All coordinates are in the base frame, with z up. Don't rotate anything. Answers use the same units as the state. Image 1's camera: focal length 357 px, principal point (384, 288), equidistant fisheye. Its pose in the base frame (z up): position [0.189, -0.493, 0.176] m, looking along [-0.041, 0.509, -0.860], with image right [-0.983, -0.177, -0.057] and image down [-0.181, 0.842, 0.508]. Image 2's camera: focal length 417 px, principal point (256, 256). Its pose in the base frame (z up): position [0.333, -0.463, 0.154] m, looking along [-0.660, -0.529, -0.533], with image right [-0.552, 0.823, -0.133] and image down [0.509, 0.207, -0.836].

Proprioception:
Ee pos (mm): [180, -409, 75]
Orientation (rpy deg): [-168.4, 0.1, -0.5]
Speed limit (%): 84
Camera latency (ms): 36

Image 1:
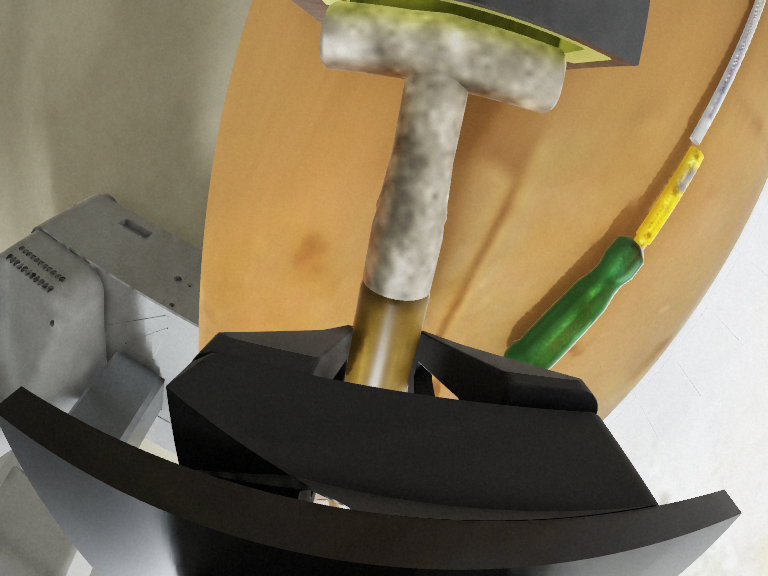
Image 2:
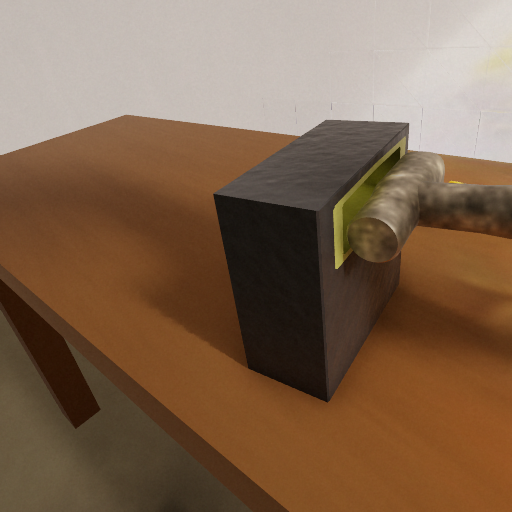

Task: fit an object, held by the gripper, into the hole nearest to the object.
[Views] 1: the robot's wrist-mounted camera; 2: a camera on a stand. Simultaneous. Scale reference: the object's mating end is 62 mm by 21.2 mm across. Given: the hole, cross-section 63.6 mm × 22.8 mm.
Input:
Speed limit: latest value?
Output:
84%
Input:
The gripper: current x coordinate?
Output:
180 mm
